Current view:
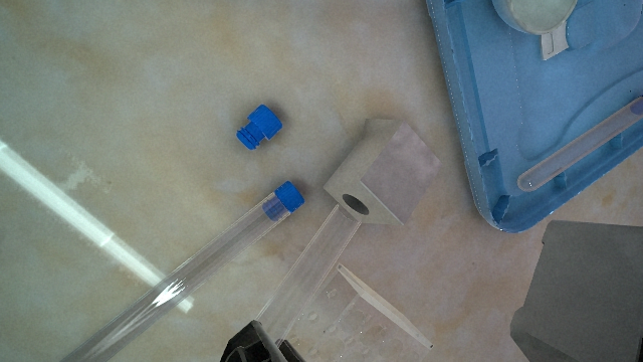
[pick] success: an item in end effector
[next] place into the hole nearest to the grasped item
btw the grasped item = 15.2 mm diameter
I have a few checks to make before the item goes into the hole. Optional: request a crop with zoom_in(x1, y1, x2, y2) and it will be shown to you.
zoom_in(250, 130, 420, 300)
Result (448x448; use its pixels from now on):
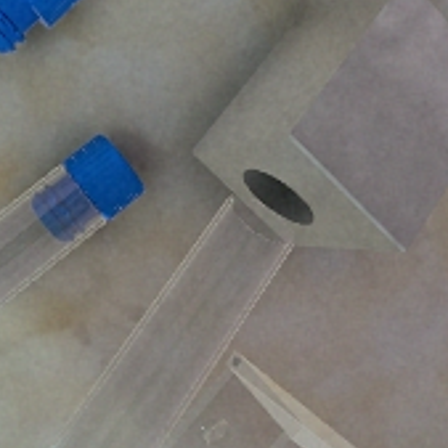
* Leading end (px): (261, 221)
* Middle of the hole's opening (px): (277, 197)
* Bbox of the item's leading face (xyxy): [227, 194, 295, 246]
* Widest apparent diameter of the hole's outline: 86 px
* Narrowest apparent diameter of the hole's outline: 29 px
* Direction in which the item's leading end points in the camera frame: [0.57, -0.73, 0.39]
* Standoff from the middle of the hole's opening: 7.9 mm
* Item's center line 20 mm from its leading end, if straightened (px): (199, 306)
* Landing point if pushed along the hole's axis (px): (284, 189)
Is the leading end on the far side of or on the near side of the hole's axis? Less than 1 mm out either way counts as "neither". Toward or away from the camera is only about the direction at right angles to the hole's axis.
Near side
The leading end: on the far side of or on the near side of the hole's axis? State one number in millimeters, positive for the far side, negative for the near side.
-5.8
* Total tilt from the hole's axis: 3°
